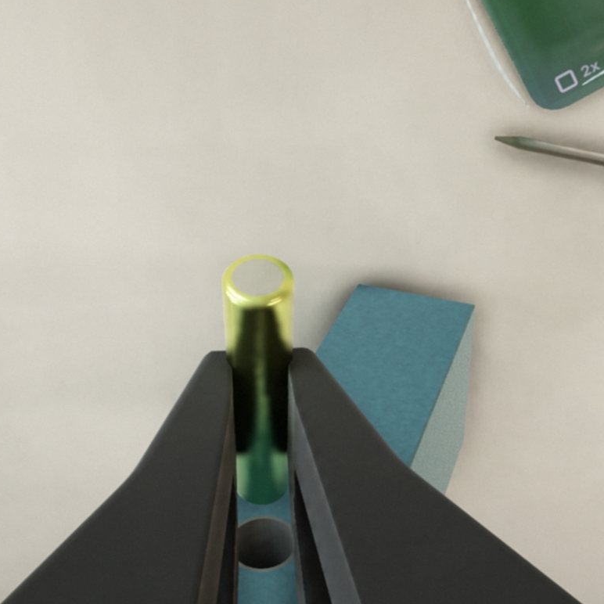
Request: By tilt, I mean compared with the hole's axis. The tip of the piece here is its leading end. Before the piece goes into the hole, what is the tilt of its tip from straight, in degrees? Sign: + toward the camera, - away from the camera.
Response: -15°
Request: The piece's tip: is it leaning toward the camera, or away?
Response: away
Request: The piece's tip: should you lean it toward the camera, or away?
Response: toward
